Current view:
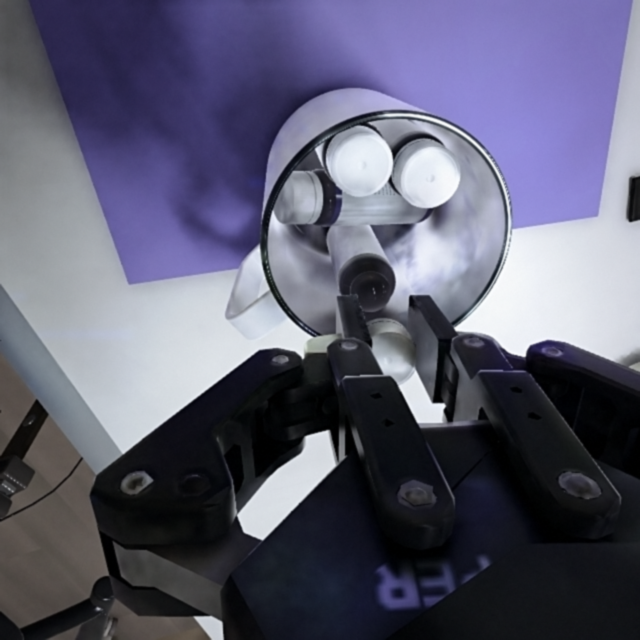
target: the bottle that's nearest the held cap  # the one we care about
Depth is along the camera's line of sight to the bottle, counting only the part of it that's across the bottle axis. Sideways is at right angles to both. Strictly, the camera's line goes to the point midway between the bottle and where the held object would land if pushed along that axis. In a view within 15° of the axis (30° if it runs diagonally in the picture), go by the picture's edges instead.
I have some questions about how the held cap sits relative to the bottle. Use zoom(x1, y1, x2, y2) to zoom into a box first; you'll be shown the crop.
zoom(310, 250, 460, 400)
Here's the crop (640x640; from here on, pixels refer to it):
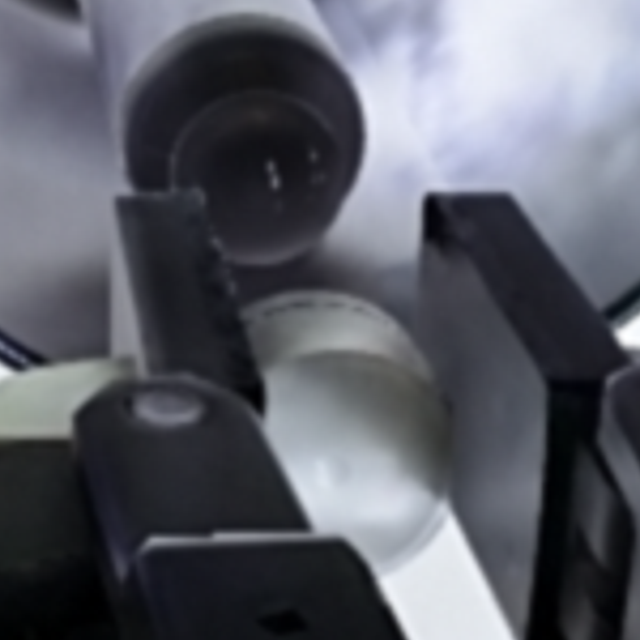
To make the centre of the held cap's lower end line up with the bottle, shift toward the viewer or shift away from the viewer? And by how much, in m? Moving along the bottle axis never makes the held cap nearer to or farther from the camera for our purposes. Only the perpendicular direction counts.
Toward, 0.0078 m
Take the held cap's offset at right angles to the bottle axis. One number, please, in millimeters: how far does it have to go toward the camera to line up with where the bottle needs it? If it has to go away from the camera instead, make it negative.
+7.8 mm
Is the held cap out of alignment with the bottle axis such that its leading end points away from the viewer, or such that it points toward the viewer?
Away
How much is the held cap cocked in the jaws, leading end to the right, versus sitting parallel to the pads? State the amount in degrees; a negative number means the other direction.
0
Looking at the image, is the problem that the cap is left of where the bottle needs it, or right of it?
It's left of it.
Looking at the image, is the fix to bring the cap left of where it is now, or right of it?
The fix is to bring it right.
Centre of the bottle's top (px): x=261, y=189
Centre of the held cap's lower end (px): x=303, y=410
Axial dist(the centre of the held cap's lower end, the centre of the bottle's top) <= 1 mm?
No
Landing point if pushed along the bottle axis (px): x=254, y=269
